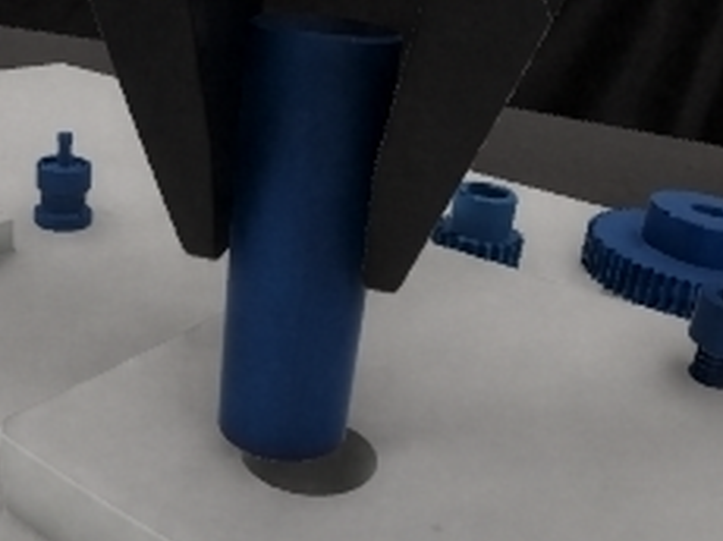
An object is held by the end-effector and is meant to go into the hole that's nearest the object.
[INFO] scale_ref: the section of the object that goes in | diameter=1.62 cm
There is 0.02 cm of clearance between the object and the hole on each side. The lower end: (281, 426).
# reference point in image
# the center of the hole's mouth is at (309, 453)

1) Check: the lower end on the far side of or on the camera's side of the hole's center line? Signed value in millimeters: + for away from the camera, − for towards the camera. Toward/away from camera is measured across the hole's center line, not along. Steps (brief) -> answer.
Lower end at (281, 426), hole at (309, 453)
Gap along the axis ≈ 1.7 mm
Pushed straight in, it lands at (280, 437)
Its miss has a component of 12.1 px away from the camera
Scale that way ≈ 4.49 px/mm
Offset = 12.1 / 4.49 = 2.7 mm
=> 2.7
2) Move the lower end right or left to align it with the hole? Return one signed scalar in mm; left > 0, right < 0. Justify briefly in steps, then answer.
Lower end at (281, 426), hole at (309, 453)
Gap along the axis ≈ 1.7 mm
Pushed straight in, it lands at (280, 437)
Its miss has a component of 30.2 px left
Scale that way ≈ 8.06 px/mm
Offset = 30.2 / 8.06 = 3.7 mm
=> -3.7
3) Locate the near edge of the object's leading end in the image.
(276, 464)
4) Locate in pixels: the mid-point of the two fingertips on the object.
(284, 264)
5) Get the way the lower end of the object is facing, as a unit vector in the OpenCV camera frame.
[-0.12, 0.96, 0.27]
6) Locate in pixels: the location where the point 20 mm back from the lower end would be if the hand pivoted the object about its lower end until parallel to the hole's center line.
(298, 282)
